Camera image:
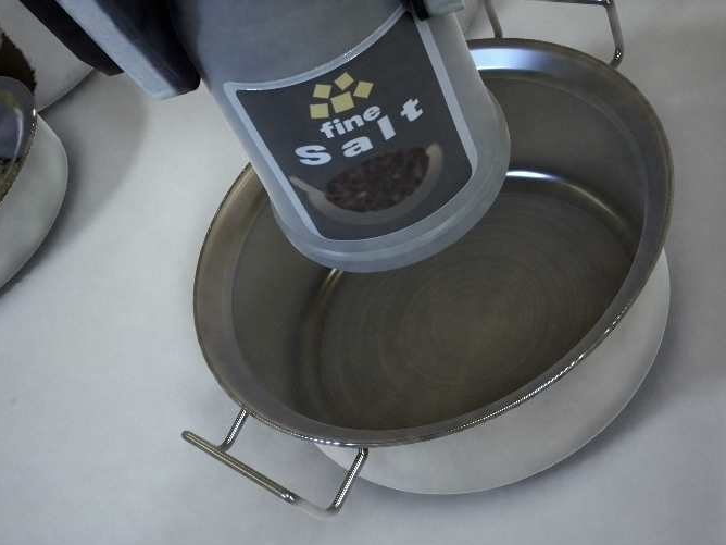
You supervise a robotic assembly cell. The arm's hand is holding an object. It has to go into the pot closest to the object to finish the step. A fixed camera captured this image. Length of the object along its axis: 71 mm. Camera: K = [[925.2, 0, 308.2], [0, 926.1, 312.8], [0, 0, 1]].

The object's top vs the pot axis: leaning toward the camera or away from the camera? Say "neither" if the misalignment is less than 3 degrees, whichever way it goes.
Toward

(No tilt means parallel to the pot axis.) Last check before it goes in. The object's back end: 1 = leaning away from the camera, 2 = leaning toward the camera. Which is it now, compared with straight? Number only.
2

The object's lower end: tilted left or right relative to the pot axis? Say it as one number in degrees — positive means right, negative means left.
-3

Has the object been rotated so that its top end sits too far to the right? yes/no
yes

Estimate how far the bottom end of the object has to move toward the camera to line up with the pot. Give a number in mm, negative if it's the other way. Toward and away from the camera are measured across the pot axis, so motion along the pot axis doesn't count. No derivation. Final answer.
-4.9

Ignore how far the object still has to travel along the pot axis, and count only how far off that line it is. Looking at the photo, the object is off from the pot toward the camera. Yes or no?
Yes

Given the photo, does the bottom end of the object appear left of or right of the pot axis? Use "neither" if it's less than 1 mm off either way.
Right

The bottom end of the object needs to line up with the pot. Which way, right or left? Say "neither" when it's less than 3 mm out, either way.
neither
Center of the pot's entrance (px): (407,218)
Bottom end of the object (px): (390,173)
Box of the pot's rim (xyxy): [199, 42, 665, 438]
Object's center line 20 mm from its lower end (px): (354,100)
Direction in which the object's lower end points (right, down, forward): [0.37, 0.50, 0.78]
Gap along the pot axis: 17.1 mm
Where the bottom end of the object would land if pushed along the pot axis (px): (422,229)
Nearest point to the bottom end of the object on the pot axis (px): (375,162)
